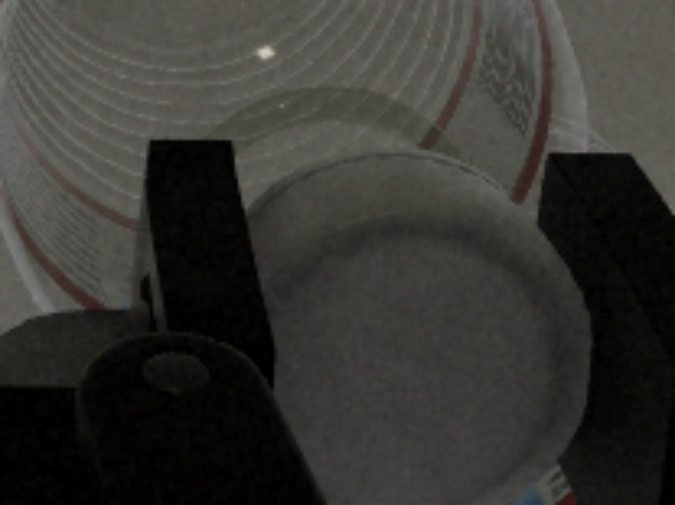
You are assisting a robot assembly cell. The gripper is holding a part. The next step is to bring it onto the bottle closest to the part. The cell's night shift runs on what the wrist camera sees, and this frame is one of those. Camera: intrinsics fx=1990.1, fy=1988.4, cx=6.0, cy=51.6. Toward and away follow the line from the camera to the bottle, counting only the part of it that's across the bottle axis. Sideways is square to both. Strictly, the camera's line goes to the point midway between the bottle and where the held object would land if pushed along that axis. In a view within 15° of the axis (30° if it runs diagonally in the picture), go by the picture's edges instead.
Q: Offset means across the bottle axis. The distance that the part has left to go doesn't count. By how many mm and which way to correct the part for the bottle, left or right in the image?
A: 2 mm left

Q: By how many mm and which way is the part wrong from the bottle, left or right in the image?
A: 2 mm right

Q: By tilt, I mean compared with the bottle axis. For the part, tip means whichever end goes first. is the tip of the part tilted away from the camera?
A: yes
